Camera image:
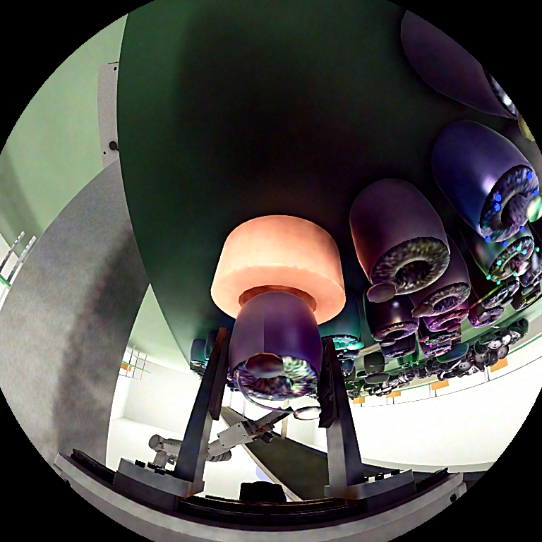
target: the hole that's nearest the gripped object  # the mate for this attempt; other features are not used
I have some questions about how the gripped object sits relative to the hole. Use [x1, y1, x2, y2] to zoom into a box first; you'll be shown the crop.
[180, 250, 370, 440]
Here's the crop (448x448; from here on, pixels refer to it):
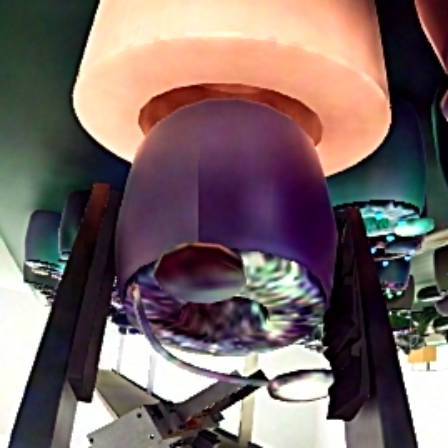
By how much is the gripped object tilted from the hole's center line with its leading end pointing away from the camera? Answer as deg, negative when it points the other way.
24
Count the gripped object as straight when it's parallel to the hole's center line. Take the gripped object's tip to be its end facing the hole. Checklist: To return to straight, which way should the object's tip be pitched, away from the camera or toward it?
The tip should be pitched 24° toward the camera.
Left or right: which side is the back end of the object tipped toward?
Right
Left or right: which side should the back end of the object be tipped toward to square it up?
Left
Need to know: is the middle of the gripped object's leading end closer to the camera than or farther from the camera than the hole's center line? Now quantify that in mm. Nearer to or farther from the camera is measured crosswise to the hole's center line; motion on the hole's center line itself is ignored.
0.6 mm farther
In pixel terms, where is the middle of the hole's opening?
(230, 132)
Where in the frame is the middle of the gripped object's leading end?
(227, 167)
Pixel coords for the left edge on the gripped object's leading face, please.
(139, 162)
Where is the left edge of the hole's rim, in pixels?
(138, 124)
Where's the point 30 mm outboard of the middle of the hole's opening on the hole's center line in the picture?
(221, 235)
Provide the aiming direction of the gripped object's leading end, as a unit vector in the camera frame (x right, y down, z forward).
[0.03, -0.49, 0.87]
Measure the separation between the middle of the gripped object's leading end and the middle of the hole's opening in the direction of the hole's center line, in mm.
10.5
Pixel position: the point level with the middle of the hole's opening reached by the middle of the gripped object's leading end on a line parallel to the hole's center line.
(230, 133)
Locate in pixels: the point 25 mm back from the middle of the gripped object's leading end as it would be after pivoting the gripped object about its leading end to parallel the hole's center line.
(220, 256)
